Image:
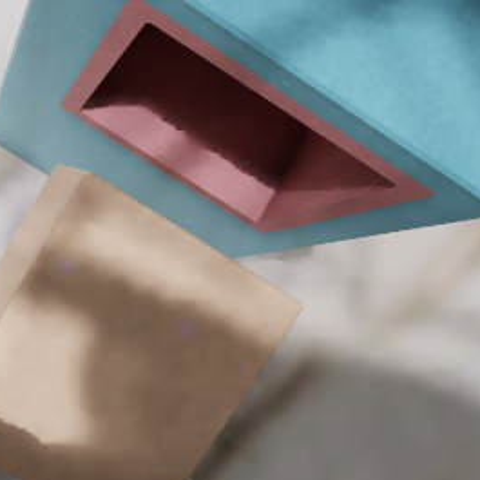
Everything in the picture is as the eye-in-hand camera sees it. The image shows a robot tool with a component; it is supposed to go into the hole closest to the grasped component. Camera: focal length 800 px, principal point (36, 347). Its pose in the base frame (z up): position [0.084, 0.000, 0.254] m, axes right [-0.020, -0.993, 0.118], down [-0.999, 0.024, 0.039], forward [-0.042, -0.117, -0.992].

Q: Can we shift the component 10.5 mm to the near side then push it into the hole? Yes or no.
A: No. Tilt the component's tail end 2.4° right and 11.5° to the near side, pivoting on its leading end. Twist it 2.9° counterclockwise, as seen from its tail end. Then make that move, and push it straight in.

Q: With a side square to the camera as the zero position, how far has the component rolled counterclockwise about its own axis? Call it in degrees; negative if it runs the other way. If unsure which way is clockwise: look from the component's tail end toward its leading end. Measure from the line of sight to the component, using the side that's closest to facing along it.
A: -14.3

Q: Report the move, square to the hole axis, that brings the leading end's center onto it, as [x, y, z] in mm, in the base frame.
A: [1.0, 1.6, 10.4]

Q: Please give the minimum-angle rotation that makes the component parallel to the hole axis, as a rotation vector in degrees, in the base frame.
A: [6, 10, 0]

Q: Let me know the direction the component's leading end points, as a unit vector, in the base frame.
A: [0.84, -0.51, 0.20]
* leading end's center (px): (165, 224)
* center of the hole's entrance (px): (213, 142)
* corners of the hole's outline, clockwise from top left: (147, 20), (398, 185), (256, 222), (79, 110)
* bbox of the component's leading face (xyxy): [57, 162, 307, 306]
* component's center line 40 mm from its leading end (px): (53, 404)
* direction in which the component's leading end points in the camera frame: [0.51, -0.84, -0.18]
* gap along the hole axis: 13.8 mm
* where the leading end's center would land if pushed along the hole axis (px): (202, 159)
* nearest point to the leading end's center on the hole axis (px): (173, 212)
